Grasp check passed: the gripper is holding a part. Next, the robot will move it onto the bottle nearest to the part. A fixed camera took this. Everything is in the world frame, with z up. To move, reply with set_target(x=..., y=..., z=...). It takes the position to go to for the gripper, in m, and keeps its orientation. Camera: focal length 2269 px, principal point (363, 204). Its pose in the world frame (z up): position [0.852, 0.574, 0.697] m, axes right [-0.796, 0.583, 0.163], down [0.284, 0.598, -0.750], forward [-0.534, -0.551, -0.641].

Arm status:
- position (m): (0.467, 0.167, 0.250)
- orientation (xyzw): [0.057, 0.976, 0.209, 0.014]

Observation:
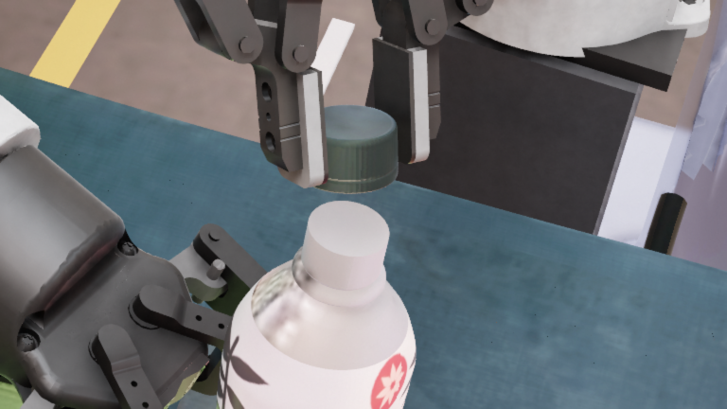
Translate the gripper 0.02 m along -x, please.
set_target(x=0.447, y=0.167, z=0.250)
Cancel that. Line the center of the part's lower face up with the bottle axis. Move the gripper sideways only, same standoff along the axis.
set_target(x=0.463, y=0.168, z=0.250)
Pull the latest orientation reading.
[0.057, 0.976, 0.209, 0.014]
